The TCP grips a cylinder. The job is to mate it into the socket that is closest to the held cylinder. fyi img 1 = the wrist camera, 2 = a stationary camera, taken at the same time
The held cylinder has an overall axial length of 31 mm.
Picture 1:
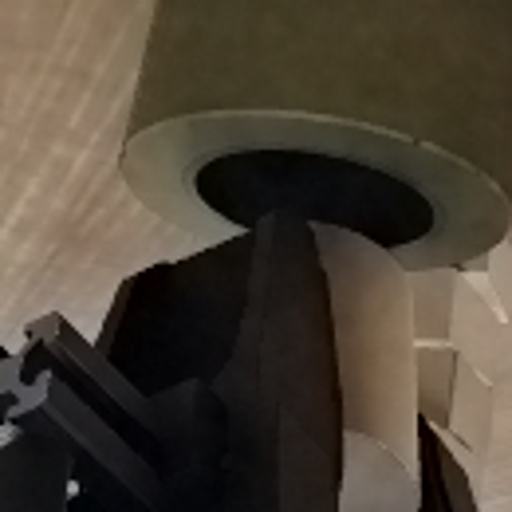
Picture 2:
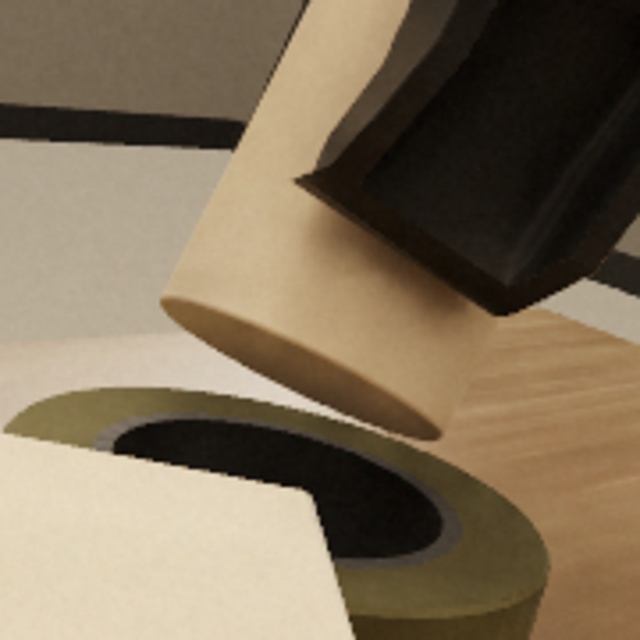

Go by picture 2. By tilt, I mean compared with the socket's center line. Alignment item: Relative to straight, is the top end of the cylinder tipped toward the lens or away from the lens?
The top end is tipped 23.1° away from the lens.

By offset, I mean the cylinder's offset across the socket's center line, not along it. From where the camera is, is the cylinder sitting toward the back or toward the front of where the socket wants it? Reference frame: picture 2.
front

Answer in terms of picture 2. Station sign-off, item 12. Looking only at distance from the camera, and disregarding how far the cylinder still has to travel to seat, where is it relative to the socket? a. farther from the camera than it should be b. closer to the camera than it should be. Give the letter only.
b

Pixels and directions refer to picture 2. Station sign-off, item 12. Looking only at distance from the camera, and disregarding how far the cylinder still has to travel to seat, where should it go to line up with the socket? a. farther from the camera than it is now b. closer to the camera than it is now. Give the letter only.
a

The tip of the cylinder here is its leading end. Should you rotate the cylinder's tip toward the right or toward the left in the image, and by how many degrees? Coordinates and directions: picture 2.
Toward the right, 12.4°

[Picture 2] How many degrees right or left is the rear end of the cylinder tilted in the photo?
12.4° right.

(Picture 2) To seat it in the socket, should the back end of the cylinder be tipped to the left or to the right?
left
